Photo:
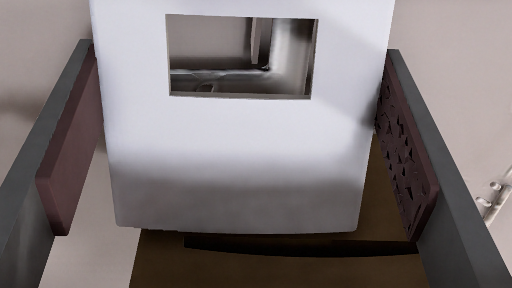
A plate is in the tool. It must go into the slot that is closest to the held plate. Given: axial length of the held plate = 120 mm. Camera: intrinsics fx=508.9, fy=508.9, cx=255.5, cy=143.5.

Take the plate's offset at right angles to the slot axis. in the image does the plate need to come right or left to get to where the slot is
right
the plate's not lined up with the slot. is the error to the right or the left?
to the left
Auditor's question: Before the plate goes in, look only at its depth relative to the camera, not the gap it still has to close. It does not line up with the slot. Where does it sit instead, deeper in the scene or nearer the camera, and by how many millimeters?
Deeper in the scene, 1.9 mm
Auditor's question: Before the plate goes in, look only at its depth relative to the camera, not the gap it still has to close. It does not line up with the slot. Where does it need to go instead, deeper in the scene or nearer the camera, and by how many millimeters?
Nearer the camera, 1.9 mm
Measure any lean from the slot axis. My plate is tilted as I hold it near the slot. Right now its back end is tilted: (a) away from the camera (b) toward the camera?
a
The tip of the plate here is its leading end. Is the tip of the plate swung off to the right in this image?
Yes.
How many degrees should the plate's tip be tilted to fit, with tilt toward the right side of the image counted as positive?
-2°
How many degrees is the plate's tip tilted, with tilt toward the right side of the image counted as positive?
2°
